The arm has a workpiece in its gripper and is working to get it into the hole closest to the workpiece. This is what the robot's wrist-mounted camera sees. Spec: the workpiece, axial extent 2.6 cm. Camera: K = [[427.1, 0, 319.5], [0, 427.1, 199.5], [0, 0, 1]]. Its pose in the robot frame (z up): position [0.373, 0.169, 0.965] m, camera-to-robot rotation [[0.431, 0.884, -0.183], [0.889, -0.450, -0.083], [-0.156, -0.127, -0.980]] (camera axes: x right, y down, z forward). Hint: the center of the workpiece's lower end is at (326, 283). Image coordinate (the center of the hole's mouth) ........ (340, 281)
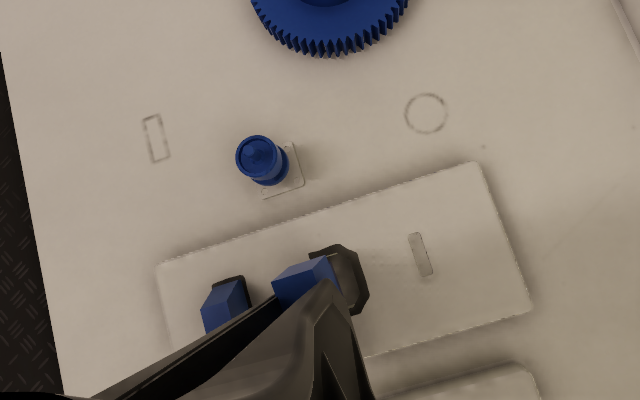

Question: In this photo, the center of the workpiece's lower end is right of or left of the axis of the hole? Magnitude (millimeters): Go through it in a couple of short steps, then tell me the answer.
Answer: Leading end at (326, 283), hole at (340, 281)
Gap along the axis ≈ 4.3 mm
Pushed straight in, it lands at (328, 283)
Its miss has a component of 12.1 px left
Scale that way ≈ 3.03 px/mm
Offset = 12.1 / 3.03 = 4.0 mm
Answer: Left, 4.0 mm
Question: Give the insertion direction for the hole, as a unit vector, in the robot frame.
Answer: [0.00, 0.00, -1.00]
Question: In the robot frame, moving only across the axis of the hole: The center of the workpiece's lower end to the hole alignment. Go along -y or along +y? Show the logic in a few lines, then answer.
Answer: Move right ≈ 4.0 mm, along [0.44, 0.90, 0.00]
Move down in the image ≈ -0.7 mm, along [0.90, -0.44, 0.00]
y: 4.0 × 0.9 + -0.7 × -0.44 = 3.9 mm
Answer: +y
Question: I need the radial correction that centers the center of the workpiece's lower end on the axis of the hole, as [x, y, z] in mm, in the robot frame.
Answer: [1.1, 3.9, 0.0]
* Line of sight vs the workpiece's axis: 21 degrees
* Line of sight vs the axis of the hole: 7 degrees
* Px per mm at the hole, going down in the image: 3.1
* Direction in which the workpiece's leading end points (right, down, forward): [0.24, -0.11, 0.97]
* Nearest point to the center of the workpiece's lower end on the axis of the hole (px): (339, 281)
